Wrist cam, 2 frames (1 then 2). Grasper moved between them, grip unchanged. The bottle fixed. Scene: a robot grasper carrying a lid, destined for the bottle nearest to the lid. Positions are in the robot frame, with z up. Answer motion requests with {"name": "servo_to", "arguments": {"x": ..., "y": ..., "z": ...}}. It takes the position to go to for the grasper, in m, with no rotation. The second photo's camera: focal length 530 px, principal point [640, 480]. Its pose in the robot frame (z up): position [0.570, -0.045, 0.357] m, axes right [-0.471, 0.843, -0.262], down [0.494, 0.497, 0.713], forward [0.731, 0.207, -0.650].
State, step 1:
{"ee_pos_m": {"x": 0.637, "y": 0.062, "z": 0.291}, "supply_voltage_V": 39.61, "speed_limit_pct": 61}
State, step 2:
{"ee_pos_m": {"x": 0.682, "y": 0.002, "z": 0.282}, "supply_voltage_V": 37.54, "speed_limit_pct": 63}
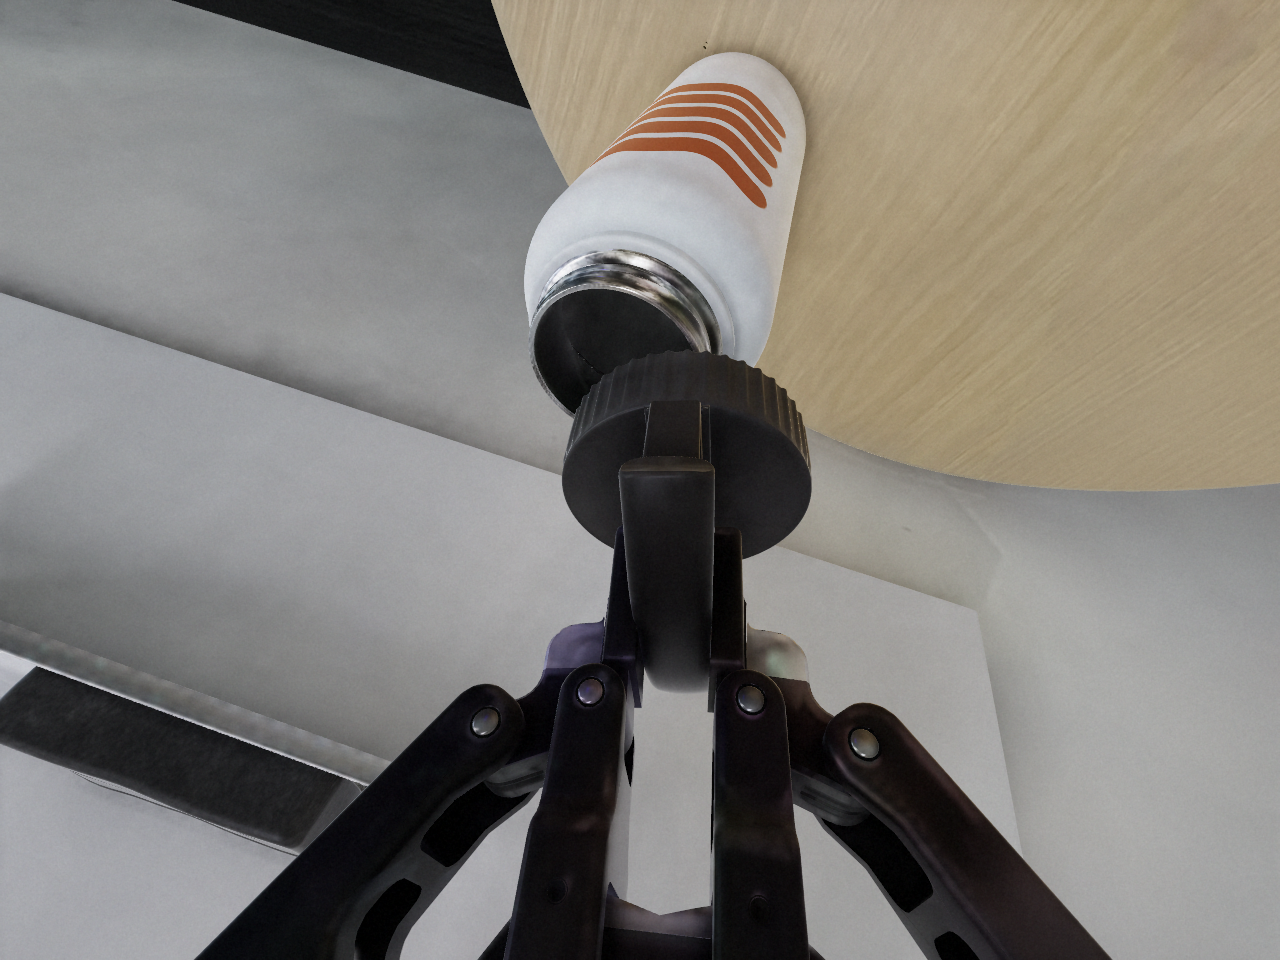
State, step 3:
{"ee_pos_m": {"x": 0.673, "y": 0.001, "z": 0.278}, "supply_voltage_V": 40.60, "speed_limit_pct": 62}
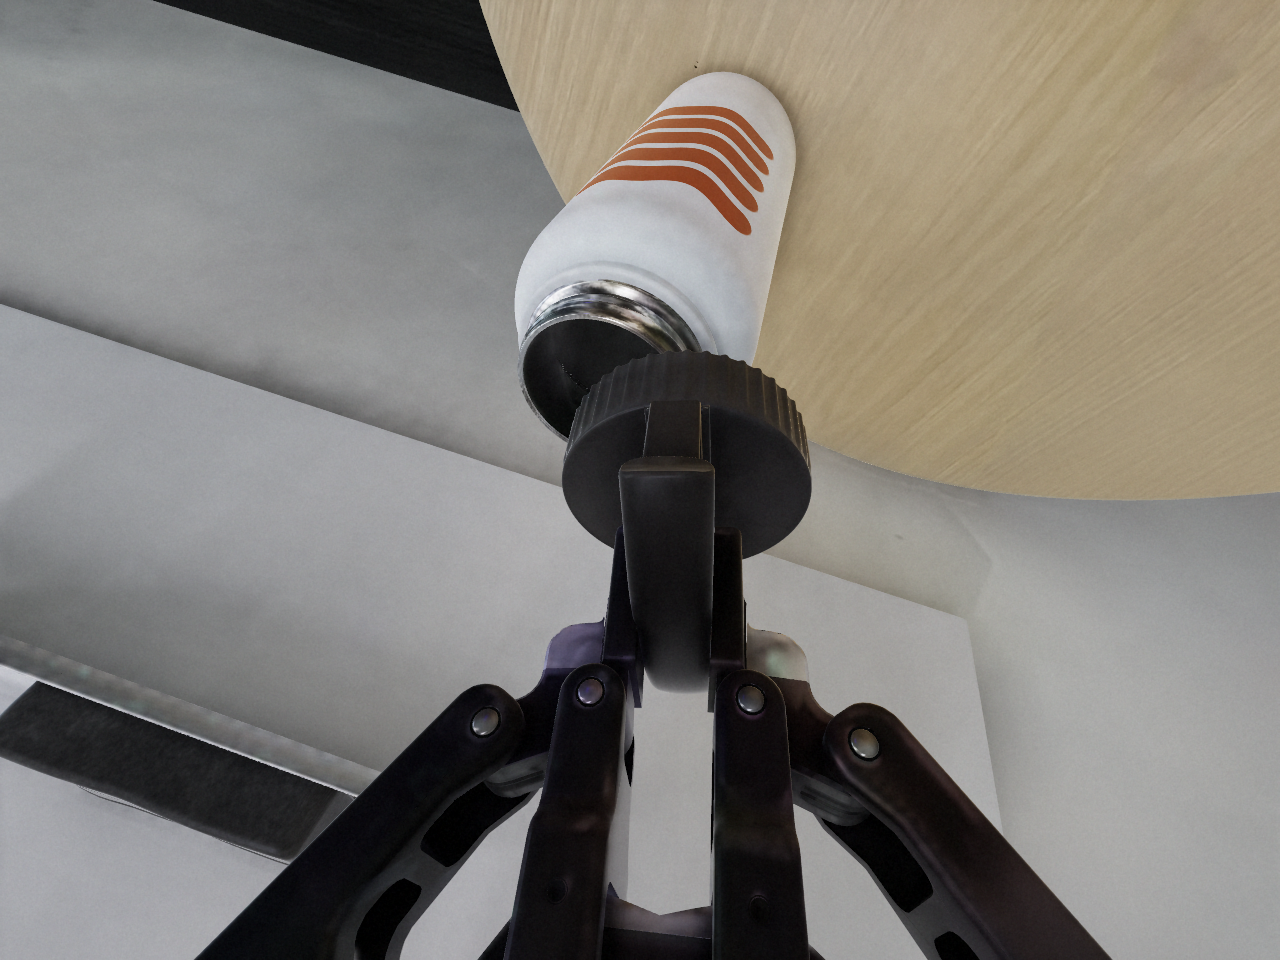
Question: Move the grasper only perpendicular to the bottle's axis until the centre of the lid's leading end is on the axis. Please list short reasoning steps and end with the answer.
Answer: Now at {"x": 0.673, "y": 0.001, "z": 0.278}
Move by {"x": 0.013, "y": -0.029, "z": 0.000}
x: 0.673 + 0.013 = 0.686
y: 0.001 - 0.029 = -0.028
z: 0.278 + 0.000 = 0.278
Final answer: {"name": "servo_to", "arguments": {"x": 0.686, "y": -0.028, "z": 0.278}}
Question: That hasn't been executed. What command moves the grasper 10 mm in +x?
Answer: {"name": "servo_to", "arguments": {"x": 0.683, "y": 0.001, "z": 0.278}}
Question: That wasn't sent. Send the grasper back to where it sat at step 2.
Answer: {"name": "servo_to", "arguments": {"x": 0.682, "y": 0.002, "z": 0.282}}
